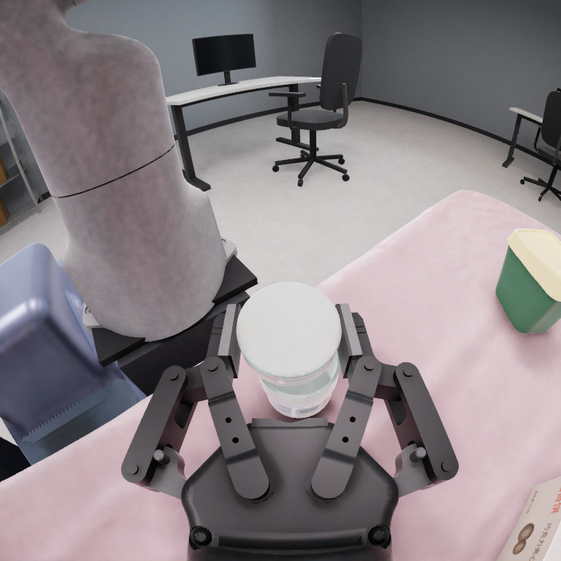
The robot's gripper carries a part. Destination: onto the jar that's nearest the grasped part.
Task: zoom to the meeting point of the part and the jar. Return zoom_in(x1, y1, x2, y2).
zoom_in(180, 250, 370, 440)
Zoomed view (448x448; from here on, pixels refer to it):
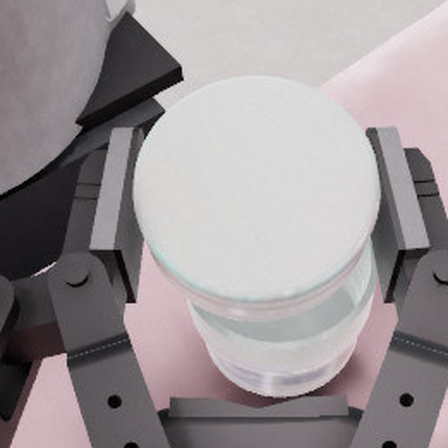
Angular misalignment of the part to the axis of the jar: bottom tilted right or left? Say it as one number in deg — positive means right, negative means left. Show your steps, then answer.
Bottom at (256, 211)
20 mm back along its center line: (256, 177)
If it were straight, that would be at (253, 161)
The difference has a component of 3.2 px right
At about 4.51 px/mm, that's 3.2 / 4.51 = 0.7 mm
Its back end leans asin(0.7 / 20) = 2° that way, so its bottom points left
Answer: -2
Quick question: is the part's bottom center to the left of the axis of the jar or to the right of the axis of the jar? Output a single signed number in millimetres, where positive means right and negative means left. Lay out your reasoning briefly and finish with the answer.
Bottom at (256, 211), jar at (279, 257)
Gap along the axis ≈ 11.7 mm
Pushed straight on, it lands at (258, 237)
Its miss has a component of 20.2 px left
Scale that way ≈ 3.89 px/mm
Offset = 20.2 / 3.89 = 5.2 mm
Answer: -5.2
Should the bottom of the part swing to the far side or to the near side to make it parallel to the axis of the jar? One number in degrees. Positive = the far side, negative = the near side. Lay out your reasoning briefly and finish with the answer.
Bottom at (256, 211)
20 mm back along its center line: (256, 177)
If it were straight, that would be at (253, 161)
The difference has a component of 14.9 px to the near side
At about 3.58 px/mm, that's 14.9 / 3.58 = 4.2 mm
Its back end leans asin(4.2 / 20) = 12° that way, so its bottom points to the far side
Answer: -12
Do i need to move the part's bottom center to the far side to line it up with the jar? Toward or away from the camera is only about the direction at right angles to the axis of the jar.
no
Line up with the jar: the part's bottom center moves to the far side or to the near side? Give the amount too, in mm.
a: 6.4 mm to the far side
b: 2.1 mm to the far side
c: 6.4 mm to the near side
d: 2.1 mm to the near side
c
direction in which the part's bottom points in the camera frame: [0.02, 0.56, 0.83]
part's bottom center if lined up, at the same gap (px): (278, 233)
